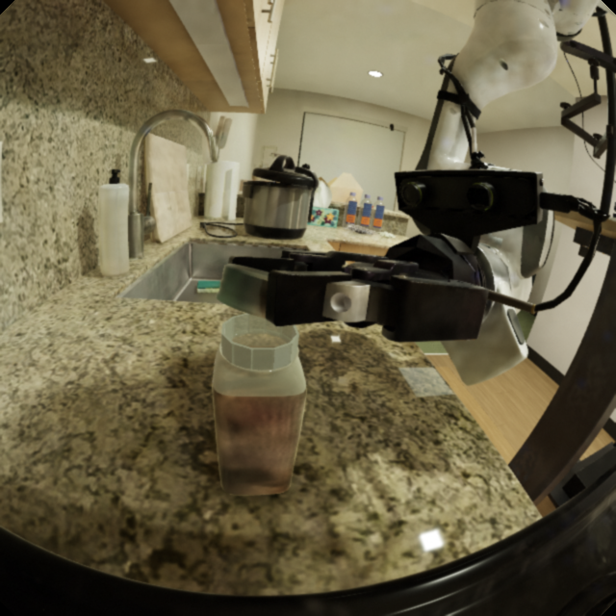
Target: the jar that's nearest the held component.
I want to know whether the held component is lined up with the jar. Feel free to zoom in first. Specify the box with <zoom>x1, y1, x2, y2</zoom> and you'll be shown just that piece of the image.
<zoom>200, 230, 340, 370</zoom>
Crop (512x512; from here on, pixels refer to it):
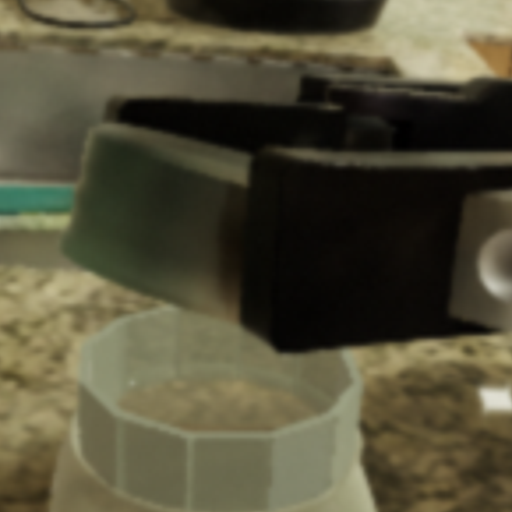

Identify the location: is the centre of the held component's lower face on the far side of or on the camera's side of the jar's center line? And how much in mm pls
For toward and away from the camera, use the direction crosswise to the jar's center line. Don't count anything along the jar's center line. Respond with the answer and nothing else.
0.2 mm to the camera's side

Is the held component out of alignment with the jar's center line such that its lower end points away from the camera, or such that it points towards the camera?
towards

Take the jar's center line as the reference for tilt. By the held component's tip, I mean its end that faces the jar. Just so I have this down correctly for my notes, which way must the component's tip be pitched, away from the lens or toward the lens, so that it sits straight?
Away

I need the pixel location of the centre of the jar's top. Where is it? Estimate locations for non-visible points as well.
[219, 364]

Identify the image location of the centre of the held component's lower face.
[224, 286]

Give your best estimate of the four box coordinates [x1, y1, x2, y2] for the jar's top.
[78, 303, 360, 439]

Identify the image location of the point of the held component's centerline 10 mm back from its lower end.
[244, 212]

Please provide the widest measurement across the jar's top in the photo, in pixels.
284

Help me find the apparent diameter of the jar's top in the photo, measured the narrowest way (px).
135

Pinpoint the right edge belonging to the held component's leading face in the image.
[388, 329]

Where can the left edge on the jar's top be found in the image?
[77, 355]

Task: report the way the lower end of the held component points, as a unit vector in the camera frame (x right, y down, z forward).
[-0.28, 0.95, 0.13]

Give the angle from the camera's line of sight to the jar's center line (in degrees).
62

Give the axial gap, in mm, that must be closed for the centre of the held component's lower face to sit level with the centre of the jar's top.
11.7 mm

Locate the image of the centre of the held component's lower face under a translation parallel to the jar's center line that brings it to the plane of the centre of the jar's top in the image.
[220, 364]

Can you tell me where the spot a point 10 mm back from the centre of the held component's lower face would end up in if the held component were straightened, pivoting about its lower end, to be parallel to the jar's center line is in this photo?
[229, 214]

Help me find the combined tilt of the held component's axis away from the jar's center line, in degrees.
18
